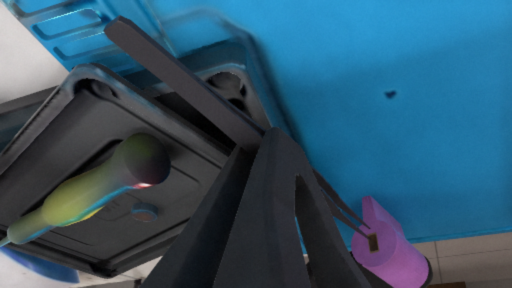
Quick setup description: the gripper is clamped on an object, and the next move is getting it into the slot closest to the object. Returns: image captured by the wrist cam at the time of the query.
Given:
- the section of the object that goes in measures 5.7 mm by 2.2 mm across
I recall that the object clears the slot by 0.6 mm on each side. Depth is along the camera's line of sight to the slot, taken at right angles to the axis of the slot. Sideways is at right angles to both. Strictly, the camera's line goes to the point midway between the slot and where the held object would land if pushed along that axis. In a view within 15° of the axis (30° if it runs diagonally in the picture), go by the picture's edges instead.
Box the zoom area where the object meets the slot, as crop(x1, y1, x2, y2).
crop(320, 188, 420, 288)
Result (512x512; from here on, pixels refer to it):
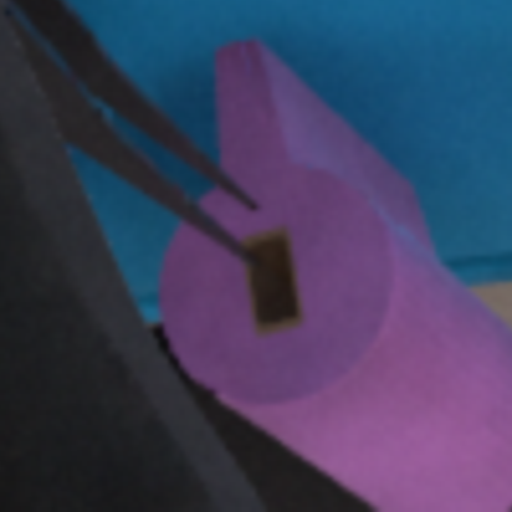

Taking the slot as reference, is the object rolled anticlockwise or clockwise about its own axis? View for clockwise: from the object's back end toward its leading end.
clockwise

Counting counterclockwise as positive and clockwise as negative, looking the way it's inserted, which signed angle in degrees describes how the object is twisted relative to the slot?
-8°

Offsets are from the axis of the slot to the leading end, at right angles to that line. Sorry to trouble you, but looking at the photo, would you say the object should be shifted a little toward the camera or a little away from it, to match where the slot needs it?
toward

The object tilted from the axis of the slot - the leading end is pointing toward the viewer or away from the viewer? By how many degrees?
away, 1°

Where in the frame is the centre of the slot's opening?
(271,280)

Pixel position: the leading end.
(256,236)

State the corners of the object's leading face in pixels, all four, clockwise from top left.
(250,205), (259,204), (262,268), (253,269)

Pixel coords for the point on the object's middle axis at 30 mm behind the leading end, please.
(68,86)

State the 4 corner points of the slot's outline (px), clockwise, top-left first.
(245,245), (285,234), (299,317), (258,327)

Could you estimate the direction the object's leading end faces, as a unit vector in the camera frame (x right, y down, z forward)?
[0.61, 0.49, 0.62]

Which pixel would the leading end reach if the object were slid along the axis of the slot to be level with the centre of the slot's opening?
(270,247)
